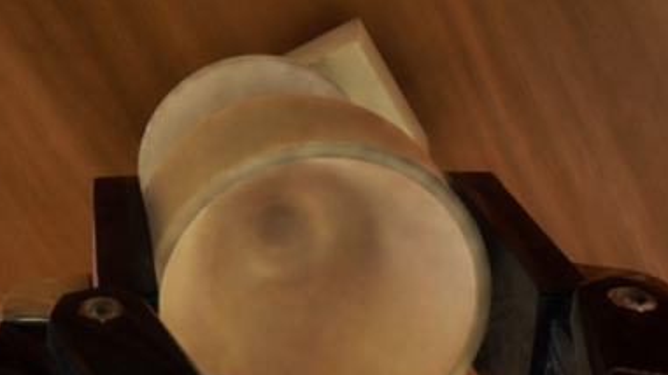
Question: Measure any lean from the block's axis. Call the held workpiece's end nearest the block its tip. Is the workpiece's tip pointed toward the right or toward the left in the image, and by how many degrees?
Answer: Toward the left, 13°
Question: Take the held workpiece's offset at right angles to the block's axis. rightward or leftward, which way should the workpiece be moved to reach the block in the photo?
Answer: rightward
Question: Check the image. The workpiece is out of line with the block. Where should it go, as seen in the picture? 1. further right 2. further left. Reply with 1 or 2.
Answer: 1
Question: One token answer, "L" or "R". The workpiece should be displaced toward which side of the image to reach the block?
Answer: R
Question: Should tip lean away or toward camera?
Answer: toward
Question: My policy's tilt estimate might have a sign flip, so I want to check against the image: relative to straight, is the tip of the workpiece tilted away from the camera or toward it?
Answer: The tip is tilted away from the camera.
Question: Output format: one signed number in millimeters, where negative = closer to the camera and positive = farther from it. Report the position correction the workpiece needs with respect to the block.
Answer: -2
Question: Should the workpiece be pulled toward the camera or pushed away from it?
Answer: pulled
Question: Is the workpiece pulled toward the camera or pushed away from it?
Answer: pushed
